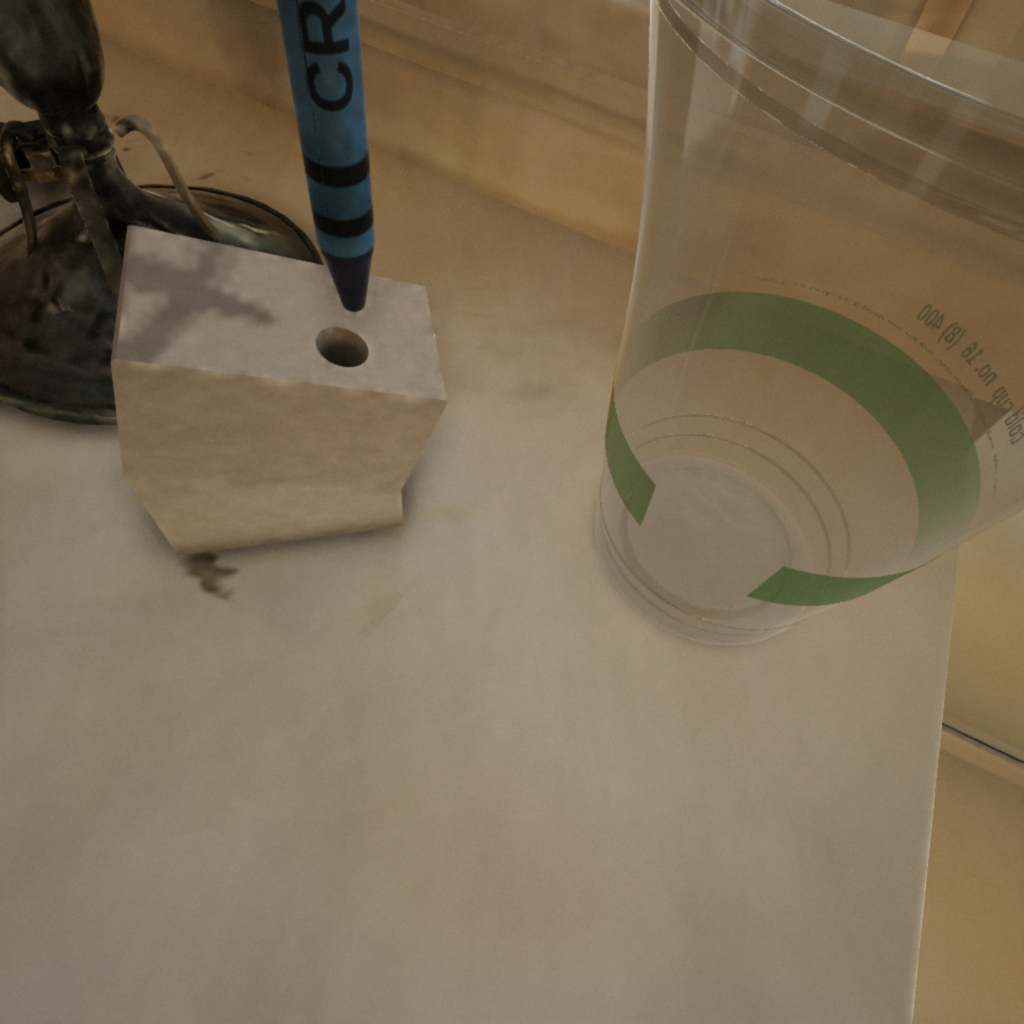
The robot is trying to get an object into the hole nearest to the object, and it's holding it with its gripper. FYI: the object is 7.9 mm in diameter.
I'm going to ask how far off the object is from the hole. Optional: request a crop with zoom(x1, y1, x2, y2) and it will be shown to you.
zoom(180, 110, 490, 420)
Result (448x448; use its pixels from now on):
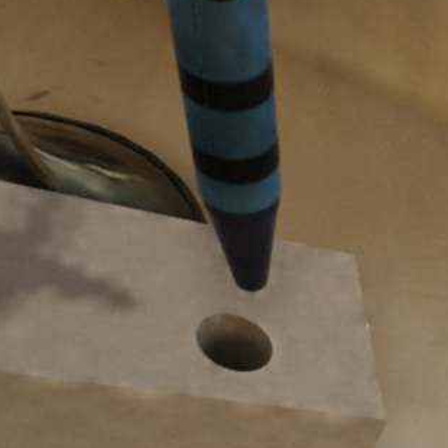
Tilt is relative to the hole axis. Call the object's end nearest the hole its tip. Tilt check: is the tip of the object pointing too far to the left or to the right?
right
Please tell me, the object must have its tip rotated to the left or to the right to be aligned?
To the left.
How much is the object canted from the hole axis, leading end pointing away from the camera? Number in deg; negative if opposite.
6
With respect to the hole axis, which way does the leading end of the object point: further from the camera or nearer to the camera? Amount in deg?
further, 6 deg
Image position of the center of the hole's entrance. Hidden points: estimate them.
[234, 342]
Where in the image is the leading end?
[251, 282]
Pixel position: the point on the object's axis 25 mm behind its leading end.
[224, 57]
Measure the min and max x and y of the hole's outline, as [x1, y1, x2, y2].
[195, 313, 272, 371]
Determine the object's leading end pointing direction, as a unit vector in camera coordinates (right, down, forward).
[-0.13, 0.46, 0.88]
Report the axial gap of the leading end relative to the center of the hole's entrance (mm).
10 mm
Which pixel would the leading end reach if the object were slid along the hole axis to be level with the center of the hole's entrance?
[233, 344]
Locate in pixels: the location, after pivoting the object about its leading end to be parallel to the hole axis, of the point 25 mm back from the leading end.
[315, 67]
